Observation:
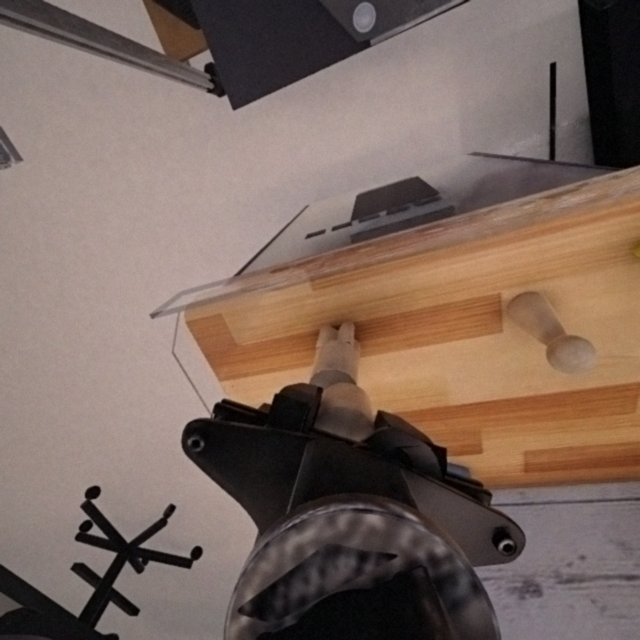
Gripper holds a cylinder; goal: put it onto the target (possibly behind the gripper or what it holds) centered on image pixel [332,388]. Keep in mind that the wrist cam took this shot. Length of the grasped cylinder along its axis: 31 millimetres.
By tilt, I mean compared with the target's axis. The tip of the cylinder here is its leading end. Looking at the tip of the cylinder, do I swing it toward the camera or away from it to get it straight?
Toward
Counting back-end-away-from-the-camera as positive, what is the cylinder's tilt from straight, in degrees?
-19 degrees
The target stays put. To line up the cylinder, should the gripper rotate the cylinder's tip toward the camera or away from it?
Rotate the tip 19° toward the camera.
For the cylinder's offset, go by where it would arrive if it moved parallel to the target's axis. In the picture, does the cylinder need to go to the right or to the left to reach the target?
It needs to go to the left.
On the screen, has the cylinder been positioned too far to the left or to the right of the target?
It has been positioned too far to the right.
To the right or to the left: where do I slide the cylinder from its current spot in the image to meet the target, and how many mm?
To the left, 8.0 mm
